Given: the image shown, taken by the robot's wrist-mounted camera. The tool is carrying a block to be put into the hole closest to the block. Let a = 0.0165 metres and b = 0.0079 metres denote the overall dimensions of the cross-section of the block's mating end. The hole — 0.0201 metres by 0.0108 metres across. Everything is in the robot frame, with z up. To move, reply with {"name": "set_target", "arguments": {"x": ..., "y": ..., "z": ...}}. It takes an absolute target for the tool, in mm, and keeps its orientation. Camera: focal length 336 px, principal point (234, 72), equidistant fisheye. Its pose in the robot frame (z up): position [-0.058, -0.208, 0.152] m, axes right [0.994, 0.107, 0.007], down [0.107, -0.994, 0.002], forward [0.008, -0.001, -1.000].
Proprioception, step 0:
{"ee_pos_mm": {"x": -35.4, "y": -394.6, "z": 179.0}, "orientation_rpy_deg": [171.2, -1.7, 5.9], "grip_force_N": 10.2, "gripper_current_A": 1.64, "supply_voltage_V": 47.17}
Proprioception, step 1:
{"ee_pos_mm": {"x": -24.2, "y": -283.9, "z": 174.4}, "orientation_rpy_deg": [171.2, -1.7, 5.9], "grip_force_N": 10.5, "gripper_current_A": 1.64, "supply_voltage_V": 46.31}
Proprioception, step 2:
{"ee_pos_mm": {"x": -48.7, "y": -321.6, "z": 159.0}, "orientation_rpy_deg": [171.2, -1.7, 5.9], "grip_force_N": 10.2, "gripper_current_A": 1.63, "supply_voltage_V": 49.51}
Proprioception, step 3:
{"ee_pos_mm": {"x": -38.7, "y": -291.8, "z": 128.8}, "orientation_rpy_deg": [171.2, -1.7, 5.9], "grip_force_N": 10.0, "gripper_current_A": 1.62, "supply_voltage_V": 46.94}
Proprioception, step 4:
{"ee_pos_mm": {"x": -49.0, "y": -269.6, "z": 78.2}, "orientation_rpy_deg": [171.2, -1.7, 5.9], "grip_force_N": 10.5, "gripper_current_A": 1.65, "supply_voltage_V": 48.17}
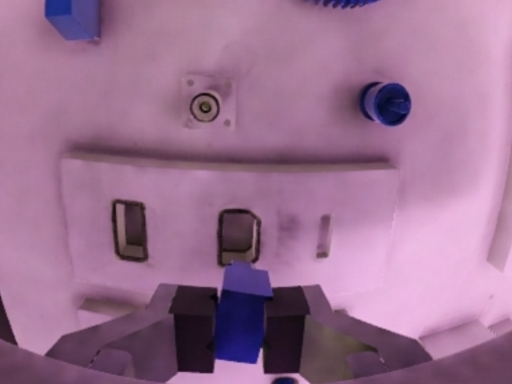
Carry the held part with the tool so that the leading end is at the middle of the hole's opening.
{"name": "set_target", "arguments": {"x": -50.1, "y": -261.0, "z": 65.0}}
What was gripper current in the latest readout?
1.65 A
